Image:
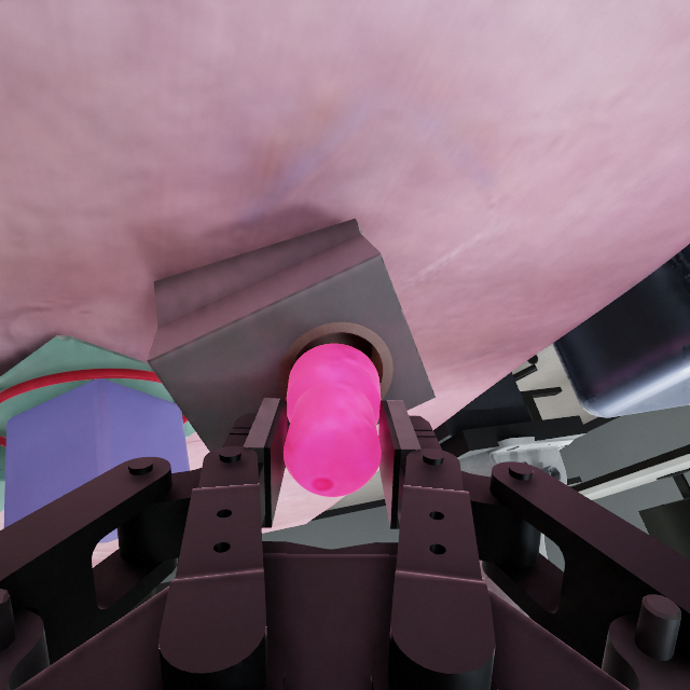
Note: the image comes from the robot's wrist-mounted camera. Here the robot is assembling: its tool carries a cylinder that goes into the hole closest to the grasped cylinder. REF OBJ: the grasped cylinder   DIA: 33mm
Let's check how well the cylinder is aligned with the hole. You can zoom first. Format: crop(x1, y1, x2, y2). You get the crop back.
crop(270, 300, 460, 490)
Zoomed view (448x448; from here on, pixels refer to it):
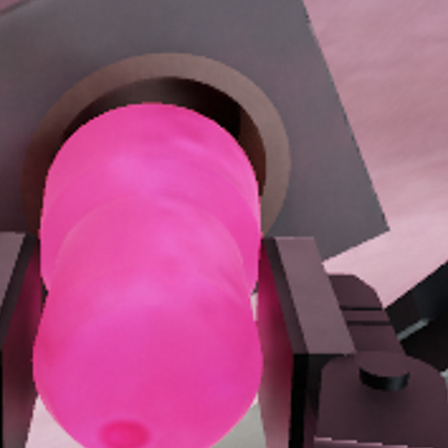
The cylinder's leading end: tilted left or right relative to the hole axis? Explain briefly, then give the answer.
Leading end at (151, 194)
30 mm back along its center line: (149, 303)
If it were straight, that would be at (192, 302)
The difference has a component of 40.5 px left
At about 7.49 px/mm, that's 40.5 / 7.49 = 5.4 mm
Its rear end leans asin(5.4 / 30) = 10° that way, so its leading end points right
Final answer: Right
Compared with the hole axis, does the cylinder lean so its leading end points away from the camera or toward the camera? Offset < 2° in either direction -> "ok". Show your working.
Leading end at (151, 194)
30 mm back along its center line: (149, 303)
If it were straight, that would be at (192, 302)
The difference has a component of 12.1 px toward the camera
At about 6.16 px/mm, that's 12.1 / 6.16 = 2.0 mm
Its rear end leans asin(2.0 / 30) = 4° that way, so its leading end points away from the camera
Final answer: Away
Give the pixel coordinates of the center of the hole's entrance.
(158, 180)
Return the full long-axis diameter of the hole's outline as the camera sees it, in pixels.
224 px
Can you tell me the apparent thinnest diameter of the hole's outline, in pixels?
194 px
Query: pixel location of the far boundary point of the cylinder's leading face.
(183, 279)
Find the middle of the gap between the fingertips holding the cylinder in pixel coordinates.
(149, 323)
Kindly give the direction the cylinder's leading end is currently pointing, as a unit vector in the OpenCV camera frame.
[-0.01, -0.42, 0.91]
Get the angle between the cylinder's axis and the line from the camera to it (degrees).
29°
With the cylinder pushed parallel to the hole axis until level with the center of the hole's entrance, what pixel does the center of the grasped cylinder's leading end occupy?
(147, 182)
